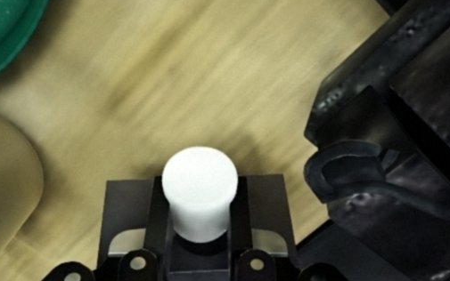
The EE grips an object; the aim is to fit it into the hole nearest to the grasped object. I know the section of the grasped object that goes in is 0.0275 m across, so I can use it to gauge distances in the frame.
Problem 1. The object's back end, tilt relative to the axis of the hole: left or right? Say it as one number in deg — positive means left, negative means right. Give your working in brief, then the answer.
Leading end at (200, 215)
30 mm back along its center line: (199, 177)
If it were straight, that would be at (199, 177)
The difference has a component of 0.6 px right
At about 2.72 px/mm, that's 0.6 / 2.72 = 0.2 mm
Its back end leans asin(0.2 / 30) = 0° that way
Answer: 0
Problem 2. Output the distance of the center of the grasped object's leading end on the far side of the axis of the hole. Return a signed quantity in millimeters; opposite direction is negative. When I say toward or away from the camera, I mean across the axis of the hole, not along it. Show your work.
Leading end at (200, 215), hole at (205, 223)
Gap along the axis ≈ 4.3 mm
Pushed straight in, it lands at (201, 219)
Its miss has a component of 3.6 px away from the camera
Scale that way ≈ 2.08 px/mm
Offset = 3.6 / 2.08 = 1.7 mm
Answer: 1.7
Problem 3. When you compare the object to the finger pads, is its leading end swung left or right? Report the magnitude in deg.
0°
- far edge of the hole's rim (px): (204, 193)
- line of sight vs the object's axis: 27°
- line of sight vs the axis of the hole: 26°
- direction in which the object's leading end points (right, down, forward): [-0.02, 0.57, 0.82]
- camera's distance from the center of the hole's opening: 18.0 cm
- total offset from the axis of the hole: 2.7 mm
